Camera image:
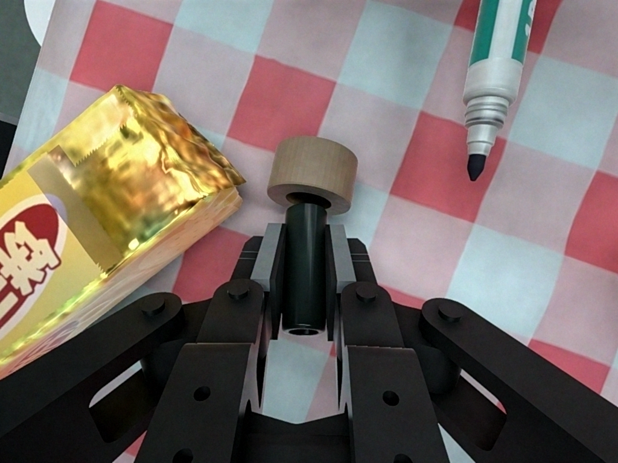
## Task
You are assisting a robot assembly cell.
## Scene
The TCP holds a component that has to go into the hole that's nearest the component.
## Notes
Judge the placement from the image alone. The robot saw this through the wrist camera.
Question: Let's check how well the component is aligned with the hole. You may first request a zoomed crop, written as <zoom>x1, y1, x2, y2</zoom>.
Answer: <zoom>200, 170, 390, 360</zoom>
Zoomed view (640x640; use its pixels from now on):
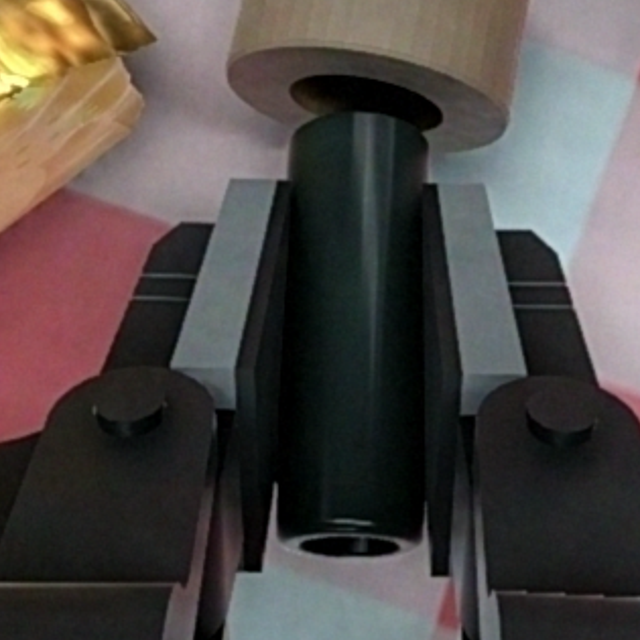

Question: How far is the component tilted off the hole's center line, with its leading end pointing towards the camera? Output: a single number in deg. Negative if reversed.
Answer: -15

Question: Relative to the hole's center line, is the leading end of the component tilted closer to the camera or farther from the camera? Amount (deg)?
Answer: Farther, 15°

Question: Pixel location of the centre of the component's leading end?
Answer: [358, 148]

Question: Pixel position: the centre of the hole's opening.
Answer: [365, 105]

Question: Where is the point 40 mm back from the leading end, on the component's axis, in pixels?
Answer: [350, 506]

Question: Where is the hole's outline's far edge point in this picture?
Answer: [361, 129]

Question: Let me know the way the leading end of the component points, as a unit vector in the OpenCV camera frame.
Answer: [0.02, -0.88, 0.48]

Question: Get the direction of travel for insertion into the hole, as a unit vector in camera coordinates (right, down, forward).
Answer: [0.18, -0.95, 0.24]

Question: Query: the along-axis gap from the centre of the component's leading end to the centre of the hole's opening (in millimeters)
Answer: 5.1 mm

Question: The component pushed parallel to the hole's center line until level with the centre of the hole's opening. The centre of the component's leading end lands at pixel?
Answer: [366, 106]

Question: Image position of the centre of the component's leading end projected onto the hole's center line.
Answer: [357, 147]

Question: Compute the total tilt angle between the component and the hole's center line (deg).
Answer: 17°
